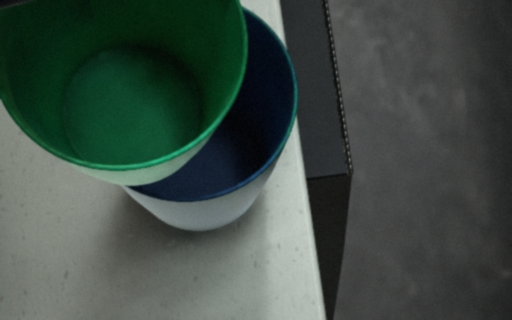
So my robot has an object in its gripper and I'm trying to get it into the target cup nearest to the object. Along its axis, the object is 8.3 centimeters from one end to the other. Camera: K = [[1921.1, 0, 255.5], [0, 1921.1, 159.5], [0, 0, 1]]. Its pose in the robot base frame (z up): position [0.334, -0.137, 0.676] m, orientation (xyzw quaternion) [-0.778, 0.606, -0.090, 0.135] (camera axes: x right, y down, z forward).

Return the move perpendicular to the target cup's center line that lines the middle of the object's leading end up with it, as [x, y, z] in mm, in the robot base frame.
[15.4, -14.6, 0.0]
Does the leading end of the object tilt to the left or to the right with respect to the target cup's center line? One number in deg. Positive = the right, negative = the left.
-1
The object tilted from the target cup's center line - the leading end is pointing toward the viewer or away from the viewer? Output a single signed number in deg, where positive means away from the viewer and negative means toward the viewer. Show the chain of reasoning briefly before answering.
If it were straight, the object would be seen about 21° from end-on
It's seen about 15° from end-on
Its top leans 21 - 15 = 6° toward the viewer, so its leading end points away from the viewer
=> 6
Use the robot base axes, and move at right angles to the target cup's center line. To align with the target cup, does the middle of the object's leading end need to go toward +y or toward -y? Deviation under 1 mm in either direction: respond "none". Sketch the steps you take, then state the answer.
Move to the right ≈ 19.9 mm, along [0.44, -0.90, 0.00]
Move away from the viewer ≈ 7.3 mm, along [0.90, 0.44, 0.00]
y: 19.9 × -0.9 + 7.3 × 0.44 = -14.7 mm
=> -y
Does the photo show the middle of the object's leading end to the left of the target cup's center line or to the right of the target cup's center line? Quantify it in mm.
19.9 mm left
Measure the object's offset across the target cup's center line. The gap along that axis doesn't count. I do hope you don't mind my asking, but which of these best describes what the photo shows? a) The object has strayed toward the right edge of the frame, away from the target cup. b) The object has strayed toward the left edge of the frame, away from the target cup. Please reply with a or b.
b
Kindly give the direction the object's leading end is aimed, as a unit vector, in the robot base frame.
[0.08, 0.06, -1.00]
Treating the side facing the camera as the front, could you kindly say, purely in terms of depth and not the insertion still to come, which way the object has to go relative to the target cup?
Toward the back
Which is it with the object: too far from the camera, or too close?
Too close to the camera, 7.3 mm.
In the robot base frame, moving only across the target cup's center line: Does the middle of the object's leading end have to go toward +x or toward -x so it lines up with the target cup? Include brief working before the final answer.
Move to the right ≈ 19.9 mm, along [0.44, -0.90, 0.00]
Move away from the viewer ≈ 7.3 mm, along [0.90, 0.44, 0.00]
x: 19.9 × 0.44 + 7.3 × 0.9 = 15.3 mm
=> +x
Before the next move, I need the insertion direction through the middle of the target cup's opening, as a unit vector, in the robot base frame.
[0.00, 0.00, -1.00]
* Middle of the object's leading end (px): (132, 113)
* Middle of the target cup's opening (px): (186, 95)
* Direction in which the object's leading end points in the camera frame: [-0.01, 0.23, 0.97]
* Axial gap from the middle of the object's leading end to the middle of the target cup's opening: 12.1 mm
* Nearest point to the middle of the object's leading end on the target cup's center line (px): (184, 82)
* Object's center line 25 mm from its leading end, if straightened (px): (125, 88)
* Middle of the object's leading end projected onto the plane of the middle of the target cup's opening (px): (135, 125)
